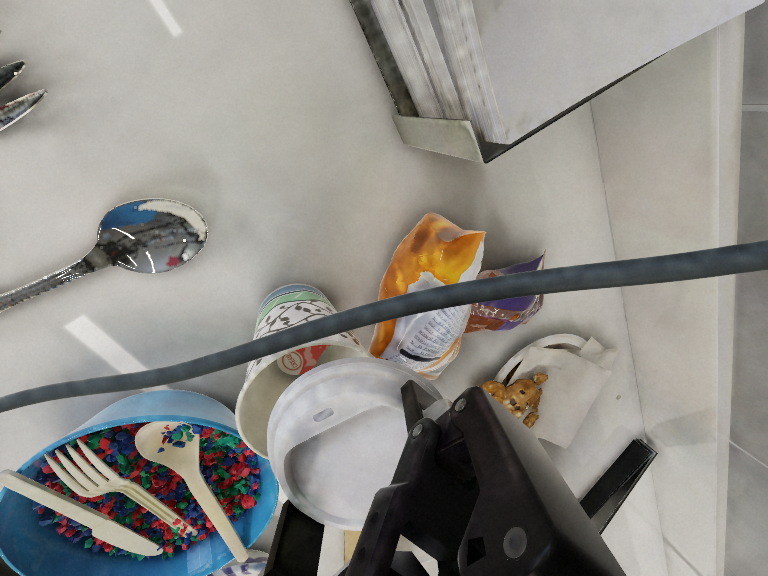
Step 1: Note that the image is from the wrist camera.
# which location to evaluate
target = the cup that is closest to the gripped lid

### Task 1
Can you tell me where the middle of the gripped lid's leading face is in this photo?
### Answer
(361, 441)
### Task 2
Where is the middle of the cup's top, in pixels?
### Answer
(317, 407)
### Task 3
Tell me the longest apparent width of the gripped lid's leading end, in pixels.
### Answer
187
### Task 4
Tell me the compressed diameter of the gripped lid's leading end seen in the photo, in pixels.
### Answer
156
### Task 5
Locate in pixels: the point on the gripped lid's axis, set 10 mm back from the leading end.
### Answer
(360, 455)
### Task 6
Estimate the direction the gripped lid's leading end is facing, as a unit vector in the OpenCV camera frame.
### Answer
[-0.04, -0.30, 0.95]
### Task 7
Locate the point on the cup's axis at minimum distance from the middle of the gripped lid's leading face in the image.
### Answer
(330, 462)
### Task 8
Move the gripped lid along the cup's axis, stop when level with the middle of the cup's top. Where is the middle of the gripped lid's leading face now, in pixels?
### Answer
(343, 389)
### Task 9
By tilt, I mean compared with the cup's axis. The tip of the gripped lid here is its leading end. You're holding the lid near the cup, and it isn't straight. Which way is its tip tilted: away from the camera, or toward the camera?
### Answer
away
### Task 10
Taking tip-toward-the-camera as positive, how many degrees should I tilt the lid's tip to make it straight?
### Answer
11 degrees
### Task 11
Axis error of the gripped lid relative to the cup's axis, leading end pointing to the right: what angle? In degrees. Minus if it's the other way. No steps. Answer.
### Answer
15
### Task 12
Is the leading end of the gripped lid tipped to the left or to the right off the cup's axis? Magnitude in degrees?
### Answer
15 degrees right
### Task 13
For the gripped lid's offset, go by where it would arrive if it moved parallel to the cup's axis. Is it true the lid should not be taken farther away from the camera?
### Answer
No
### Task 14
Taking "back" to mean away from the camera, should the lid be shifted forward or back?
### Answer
back
